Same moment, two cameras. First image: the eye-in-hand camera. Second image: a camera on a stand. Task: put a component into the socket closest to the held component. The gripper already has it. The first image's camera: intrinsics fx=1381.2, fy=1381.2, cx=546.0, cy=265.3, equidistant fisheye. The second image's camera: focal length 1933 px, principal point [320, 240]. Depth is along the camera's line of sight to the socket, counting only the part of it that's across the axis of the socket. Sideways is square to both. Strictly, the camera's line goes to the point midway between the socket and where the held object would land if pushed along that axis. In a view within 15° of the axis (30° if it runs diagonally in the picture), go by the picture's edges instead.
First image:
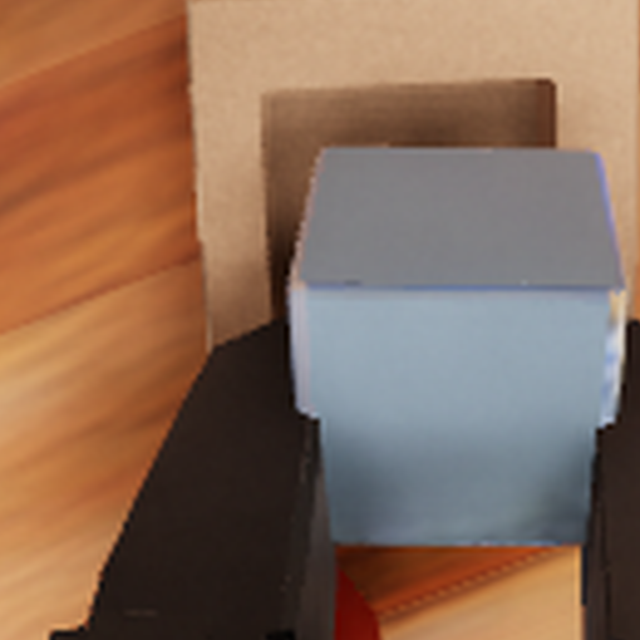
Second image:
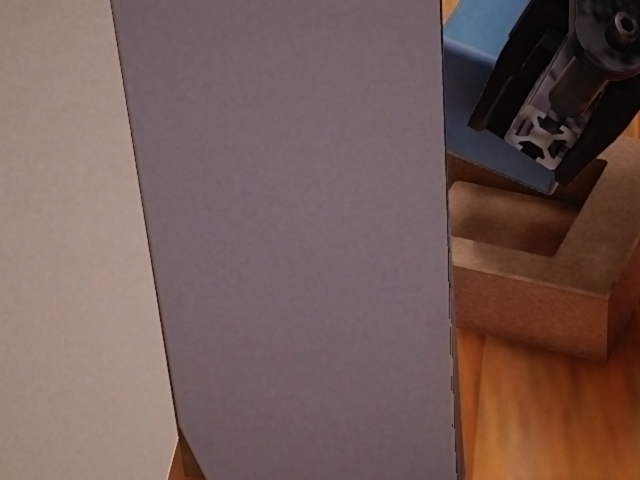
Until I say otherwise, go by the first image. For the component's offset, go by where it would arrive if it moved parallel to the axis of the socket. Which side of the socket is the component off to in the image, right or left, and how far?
Right, 3 mm
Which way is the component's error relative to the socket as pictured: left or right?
Right
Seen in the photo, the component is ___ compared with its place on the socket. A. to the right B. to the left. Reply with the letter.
A
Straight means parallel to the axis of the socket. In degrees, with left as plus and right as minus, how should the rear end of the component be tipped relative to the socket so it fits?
-14°
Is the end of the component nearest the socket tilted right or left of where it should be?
right
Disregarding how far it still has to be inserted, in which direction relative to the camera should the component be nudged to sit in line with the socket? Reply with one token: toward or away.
toward
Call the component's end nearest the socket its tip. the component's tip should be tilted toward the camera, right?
no
